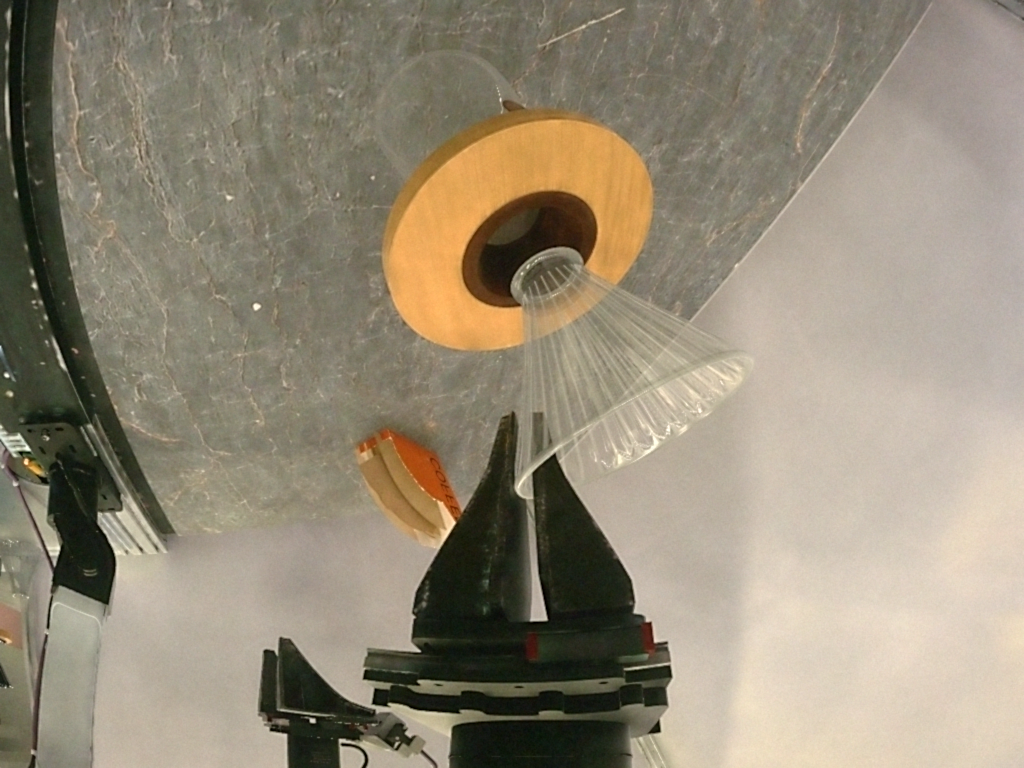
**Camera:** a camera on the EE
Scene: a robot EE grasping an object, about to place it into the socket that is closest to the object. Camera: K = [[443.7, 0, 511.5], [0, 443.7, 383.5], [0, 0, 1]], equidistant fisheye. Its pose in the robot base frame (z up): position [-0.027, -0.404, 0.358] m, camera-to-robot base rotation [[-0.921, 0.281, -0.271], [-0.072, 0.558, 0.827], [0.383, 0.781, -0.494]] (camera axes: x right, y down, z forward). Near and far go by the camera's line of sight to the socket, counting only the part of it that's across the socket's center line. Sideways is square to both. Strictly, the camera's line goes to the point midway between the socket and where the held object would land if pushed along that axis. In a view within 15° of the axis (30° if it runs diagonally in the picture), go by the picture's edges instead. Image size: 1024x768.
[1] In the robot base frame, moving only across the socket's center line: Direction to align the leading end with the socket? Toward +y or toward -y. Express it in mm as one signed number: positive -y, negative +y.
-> 9.5

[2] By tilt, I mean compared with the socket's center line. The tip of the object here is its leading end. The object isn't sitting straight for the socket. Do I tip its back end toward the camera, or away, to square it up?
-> Toward

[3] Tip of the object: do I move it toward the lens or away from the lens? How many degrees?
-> Away from the lens, 5°

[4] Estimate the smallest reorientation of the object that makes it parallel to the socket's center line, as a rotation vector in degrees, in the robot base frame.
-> [5, 1, 0]

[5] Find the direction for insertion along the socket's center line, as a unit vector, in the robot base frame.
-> [0.00, 0.00, -1.00]

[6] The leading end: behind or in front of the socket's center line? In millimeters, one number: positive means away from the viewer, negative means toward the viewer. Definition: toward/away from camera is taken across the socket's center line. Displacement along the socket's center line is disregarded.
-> 10.9

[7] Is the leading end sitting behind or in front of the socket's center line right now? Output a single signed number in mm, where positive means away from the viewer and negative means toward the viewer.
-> 10.9

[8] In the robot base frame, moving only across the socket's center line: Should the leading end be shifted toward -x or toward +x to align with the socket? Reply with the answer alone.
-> +x
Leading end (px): (546, 275)
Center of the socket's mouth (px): (533, 254)
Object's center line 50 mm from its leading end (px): (603, 369)
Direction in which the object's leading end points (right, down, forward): [-0.39, -0.82, 0.42]
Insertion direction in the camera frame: [-0.38, -0.78, 0.49]
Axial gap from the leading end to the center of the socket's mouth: 4.3 mm
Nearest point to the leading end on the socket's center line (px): (537, 260)
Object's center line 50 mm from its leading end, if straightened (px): (604, 363)
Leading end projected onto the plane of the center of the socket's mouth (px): (542, 268)
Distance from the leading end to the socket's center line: 10.9 mm
